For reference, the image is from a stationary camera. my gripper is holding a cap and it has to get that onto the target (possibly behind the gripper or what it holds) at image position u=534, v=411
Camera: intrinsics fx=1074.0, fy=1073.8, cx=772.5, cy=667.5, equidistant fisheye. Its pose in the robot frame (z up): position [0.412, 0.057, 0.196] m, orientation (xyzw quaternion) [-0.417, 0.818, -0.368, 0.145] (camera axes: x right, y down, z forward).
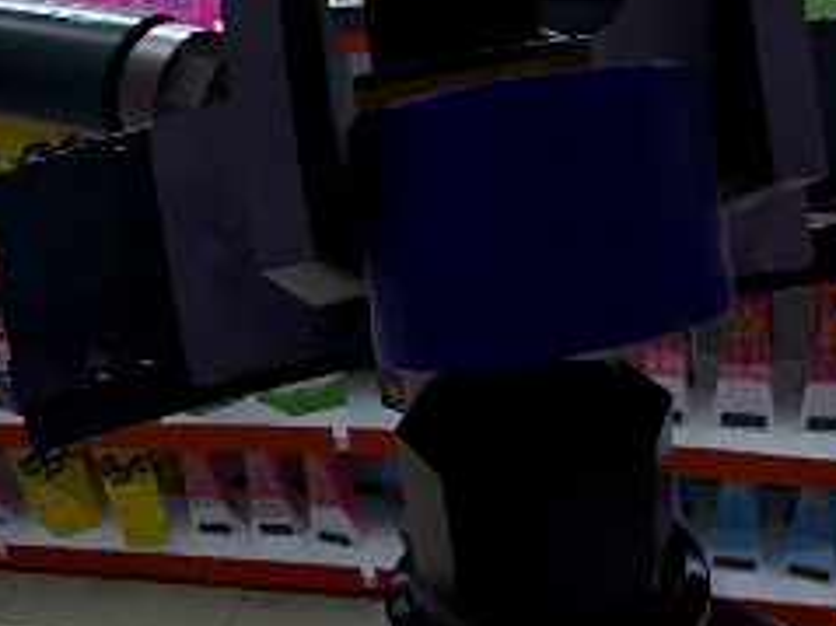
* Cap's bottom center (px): [555, 324]
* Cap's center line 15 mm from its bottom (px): [528, 137]
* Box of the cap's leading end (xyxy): [377, 288, 735, 374]
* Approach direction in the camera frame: [-0.07, 0.72, 0.69]
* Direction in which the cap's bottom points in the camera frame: [0.09, 0.87, 0.49]
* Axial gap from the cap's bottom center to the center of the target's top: 7.4 mm
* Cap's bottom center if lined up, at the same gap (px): [529, 330]
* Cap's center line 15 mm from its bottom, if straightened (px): [550, 142]
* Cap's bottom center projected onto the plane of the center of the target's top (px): [559, 405]
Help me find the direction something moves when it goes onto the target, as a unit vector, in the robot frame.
[0.00, 0.00, -1.00]
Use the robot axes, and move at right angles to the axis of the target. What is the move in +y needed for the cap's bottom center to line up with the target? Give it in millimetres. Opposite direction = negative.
2.1
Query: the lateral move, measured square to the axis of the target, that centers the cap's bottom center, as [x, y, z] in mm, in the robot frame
[0.3, 2.1, 0.0]
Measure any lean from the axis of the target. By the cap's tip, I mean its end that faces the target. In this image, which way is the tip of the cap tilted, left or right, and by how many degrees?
Right, 6 degrees
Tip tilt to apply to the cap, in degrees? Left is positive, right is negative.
+6°
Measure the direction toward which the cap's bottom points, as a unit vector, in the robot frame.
[-0.29, 0.02, -0.96]
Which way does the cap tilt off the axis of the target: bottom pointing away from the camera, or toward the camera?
Toward
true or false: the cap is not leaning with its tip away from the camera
true
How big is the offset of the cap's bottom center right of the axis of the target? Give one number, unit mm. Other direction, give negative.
2.0
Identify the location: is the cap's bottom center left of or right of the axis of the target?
Right
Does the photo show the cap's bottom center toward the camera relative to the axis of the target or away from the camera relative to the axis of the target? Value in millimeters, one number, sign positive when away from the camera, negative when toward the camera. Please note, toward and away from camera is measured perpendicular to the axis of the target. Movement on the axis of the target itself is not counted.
0.7
